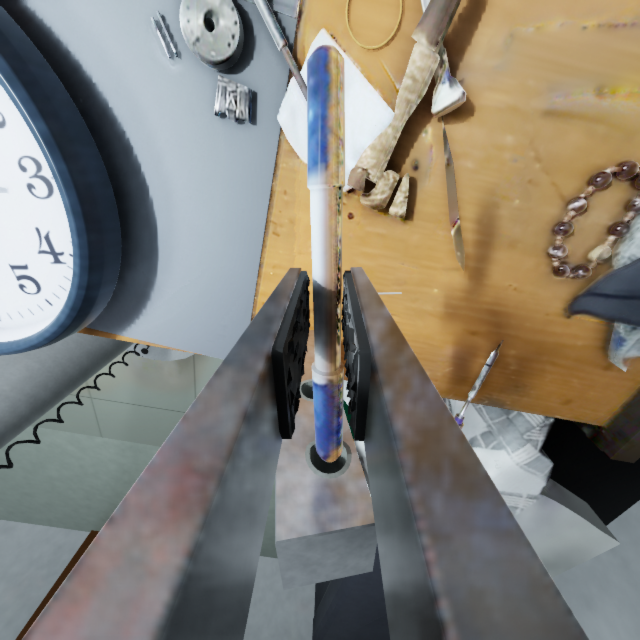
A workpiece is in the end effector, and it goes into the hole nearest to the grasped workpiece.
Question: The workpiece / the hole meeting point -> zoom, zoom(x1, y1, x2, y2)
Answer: zoom(250, 370, 390, 510)
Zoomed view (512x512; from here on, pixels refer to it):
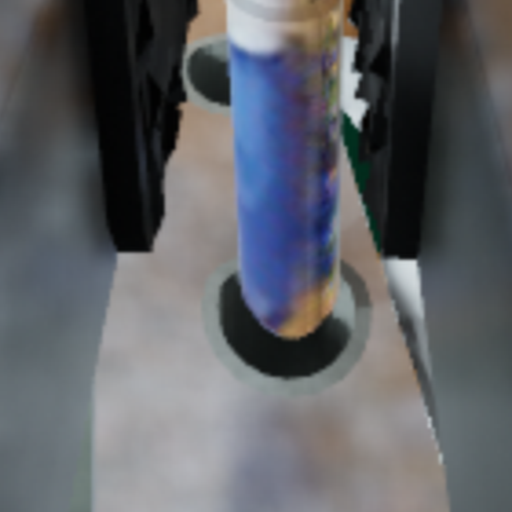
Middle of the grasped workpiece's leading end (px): (289, 310)
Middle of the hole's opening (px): (285, 310)
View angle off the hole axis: 36 degrees
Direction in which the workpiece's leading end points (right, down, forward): [0.02, 0.92, 0.38]

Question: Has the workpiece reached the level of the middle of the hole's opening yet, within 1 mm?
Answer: No
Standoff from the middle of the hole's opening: 4.6 mm
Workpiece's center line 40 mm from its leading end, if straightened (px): (288, 55)
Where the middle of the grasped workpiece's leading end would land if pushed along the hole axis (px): (289, 335)

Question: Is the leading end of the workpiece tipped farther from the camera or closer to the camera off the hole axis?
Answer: Closer

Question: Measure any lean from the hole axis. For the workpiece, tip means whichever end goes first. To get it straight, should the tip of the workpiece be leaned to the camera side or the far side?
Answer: Lean it 4° to the far side.

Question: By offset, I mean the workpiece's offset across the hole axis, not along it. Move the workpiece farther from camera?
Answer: Yes

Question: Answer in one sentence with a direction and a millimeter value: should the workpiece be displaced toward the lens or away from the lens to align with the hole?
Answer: It should be displaced 3.5 mm away from the lens.

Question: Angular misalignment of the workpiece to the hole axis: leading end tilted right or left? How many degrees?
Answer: 0 degrees

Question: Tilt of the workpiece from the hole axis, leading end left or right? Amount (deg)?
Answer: 0 degrees
